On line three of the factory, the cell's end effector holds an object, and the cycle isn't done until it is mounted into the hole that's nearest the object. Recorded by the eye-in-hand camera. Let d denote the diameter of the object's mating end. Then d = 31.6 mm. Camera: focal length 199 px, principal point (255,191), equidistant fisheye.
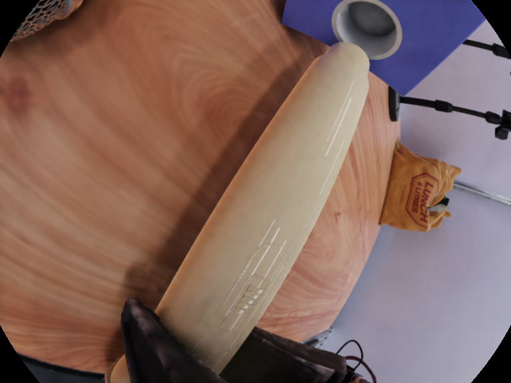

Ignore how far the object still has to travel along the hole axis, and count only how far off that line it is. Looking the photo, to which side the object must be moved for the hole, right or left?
Right
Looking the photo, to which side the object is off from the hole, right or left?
Left
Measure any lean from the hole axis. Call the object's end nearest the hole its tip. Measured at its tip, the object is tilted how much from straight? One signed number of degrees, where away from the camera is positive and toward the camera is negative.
-3°
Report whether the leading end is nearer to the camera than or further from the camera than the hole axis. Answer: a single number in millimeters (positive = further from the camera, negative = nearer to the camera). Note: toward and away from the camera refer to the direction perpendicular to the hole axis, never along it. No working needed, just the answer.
22
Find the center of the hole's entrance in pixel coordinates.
(366,29)
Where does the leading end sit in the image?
(348,59)
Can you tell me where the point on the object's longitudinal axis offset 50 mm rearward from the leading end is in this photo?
(319,117)
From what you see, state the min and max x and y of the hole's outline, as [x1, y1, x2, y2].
[336, 1, 397, 55]
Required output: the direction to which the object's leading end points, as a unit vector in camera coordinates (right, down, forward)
[0.50, -0.85, 0.17]
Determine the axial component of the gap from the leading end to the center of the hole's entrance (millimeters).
3 mm
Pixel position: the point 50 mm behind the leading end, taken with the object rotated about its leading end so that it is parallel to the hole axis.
(319,113)
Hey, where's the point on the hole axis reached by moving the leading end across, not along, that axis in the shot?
(365,31)
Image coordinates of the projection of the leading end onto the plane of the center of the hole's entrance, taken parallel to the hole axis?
(349,57)
